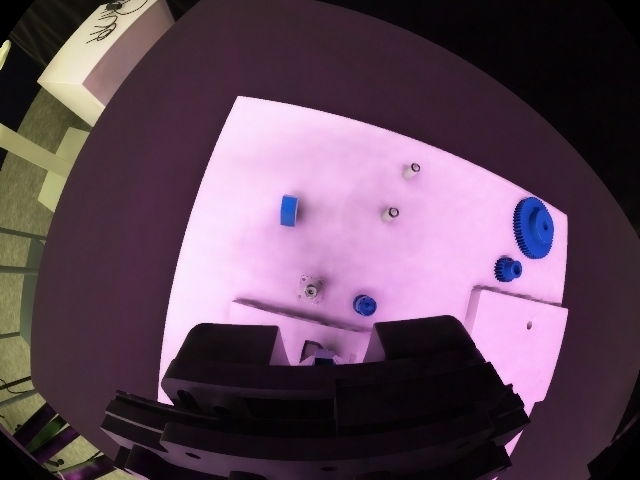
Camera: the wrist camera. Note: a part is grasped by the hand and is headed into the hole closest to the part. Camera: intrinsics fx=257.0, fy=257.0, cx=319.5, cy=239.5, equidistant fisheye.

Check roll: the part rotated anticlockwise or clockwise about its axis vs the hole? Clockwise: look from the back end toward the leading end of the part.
anticlockwise

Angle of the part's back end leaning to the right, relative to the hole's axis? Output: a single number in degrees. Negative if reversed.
-4.0

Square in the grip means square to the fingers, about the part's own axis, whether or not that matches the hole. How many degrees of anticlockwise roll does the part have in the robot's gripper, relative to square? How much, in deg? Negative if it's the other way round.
-6.4

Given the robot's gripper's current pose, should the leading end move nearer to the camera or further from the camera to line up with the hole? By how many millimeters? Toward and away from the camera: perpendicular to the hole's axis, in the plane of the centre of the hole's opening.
3.2 mm nearer

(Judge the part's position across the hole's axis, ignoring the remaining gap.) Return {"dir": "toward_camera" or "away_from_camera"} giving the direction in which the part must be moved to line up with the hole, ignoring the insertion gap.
{"dir": "toward_camera"}
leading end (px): (323, 360)
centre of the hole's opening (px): (311, 357)
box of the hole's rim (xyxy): [302, 343, 320, 368]
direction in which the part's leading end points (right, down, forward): [-0.01, 0.12, 0.99]
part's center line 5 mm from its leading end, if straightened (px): (323, 362)
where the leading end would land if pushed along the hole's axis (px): (322, 359)
